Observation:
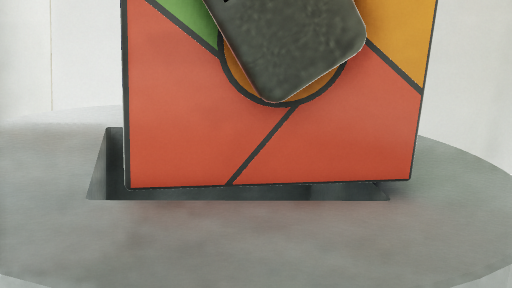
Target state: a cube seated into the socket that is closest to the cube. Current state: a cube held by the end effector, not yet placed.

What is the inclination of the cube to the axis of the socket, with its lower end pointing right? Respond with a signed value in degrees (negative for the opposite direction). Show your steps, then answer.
Lower end at [248, 137]
10 mm back along its center line: [250, 96]
If it were straight, that would be at [251, 95]
The difference has a component of 0.5 px left
At about 4.31 px/mm, that's 0.5 / 4.31 = 0.1 mm
Its tail end leans asin(0.1 / 10) = 1° that way, so its lower end points right
Answer: +1
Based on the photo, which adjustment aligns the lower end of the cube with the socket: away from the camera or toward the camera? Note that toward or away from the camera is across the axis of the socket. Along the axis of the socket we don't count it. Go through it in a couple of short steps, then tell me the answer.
Lower end at [248, 137], socket at [226, 157]
Gap along the axis ≈ 4.9 mm
Pushed straight in, it lands at [247, 157]
Its miss has a component of 2.2 px away from the camera
Scale that way ≈ 1.13 px/mm
Offset = 2.2 / 1.13 = 1.9 mm
Answer: toward
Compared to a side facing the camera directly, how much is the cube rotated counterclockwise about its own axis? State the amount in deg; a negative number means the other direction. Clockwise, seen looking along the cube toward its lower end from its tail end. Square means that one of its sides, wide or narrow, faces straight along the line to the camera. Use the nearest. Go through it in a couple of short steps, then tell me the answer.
Across its lower end, its midline runs from [124, 139] to [363, 135]
Square to the camera, that would run from [127, 130] to [369, 143]
So it's rolled about 12° counterclockwise
Answer: +12
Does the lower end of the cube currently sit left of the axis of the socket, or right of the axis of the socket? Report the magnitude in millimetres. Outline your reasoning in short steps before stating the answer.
Lower end at [248, 137], socket at [226, 157]
Gap along the axis ≈ 4.9 mm
Pushed straight in, it lands at [247, 157]
Its miss has a component of 20.6 px right
Scale that way ≈ 4.22 px/mm
Offset = 20.6 / 4.22 = 4.9 mm
Answer: 4.9 mm right
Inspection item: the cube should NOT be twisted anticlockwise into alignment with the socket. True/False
True
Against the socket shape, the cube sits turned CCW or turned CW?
CCW
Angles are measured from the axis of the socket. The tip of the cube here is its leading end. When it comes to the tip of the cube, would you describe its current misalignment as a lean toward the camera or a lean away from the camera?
Away
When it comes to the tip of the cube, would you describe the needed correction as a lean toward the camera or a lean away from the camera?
Toward
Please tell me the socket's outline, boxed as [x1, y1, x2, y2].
[84, 126, 392, 200]
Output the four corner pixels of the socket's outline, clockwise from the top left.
[106, 126], [315, 131], [392, 200], [84, 200]
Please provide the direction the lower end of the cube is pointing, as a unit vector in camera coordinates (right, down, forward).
[-0.05, 0.94, 0.35]
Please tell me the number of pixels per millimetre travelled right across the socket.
4.3
